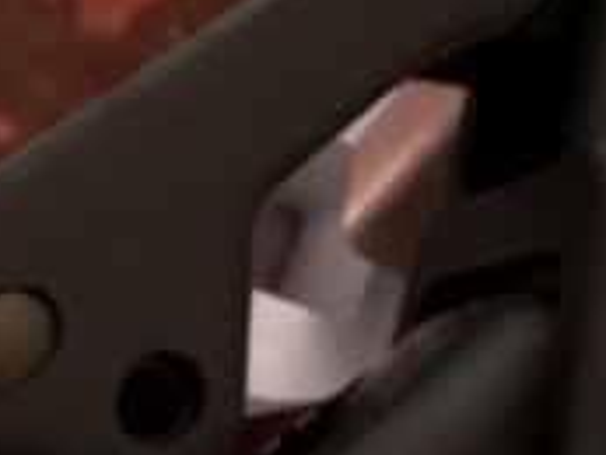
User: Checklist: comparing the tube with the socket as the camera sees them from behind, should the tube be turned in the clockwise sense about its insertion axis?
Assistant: No
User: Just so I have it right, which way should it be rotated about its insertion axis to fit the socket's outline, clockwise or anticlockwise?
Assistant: Anticlockwise
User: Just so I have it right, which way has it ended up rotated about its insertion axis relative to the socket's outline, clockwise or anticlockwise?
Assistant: Clockwise
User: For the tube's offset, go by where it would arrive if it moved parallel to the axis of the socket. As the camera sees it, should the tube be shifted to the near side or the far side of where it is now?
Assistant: the near side
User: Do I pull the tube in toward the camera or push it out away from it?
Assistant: Pull it in toward the camera, 11.8 mm.
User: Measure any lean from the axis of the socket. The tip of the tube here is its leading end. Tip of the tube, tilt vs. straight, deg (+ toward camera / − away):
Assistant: 19.6°
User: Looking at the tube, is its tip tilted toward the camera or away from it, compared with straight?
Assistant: toward
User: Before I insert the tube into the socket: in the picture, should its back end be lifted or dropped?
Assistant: Dropped
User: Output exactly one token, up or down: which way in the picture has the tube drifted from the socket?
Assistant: down
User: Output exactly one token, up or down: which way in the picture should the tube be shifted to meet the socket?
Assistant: up
